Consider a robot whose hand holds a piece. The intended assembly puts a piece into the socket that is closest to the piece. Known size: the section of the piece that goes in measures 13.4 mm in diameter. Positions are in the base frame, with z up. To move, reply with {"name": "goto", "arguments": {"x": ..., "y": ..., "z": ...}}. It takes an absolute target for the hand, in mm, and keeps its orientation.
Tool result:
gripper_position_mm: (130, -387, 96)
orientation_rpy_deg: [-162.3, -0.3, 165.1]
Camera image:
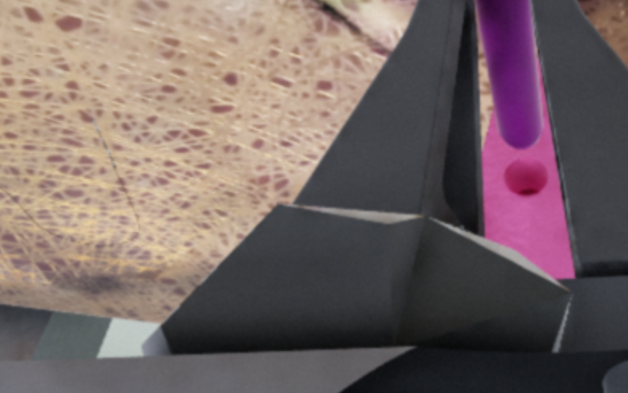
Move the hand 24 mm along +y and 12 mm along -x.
{"name": "goto", "arguments": {"x": 118, "y": -363, "z": 96}}

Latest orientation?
[-162.3, -0.3, 165.1]
